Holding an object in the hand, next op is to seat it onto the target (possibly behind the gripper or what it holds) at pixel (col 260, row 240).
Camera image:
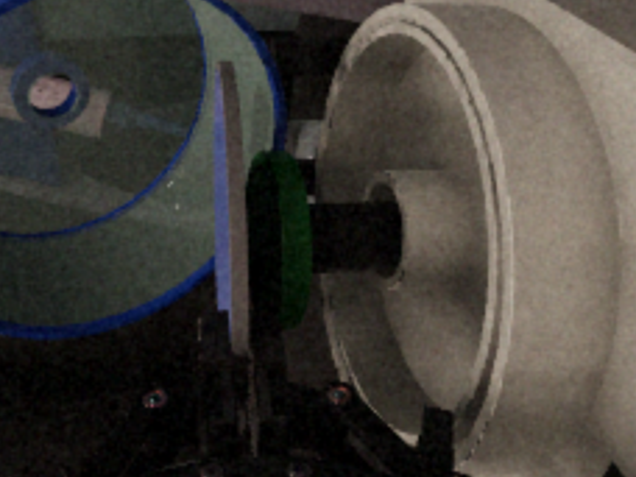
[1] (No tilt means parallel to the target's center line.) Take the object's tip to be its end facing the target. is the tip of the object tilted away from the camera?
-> no

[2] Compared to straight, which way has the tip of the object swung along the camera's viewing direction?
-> Toward the camera
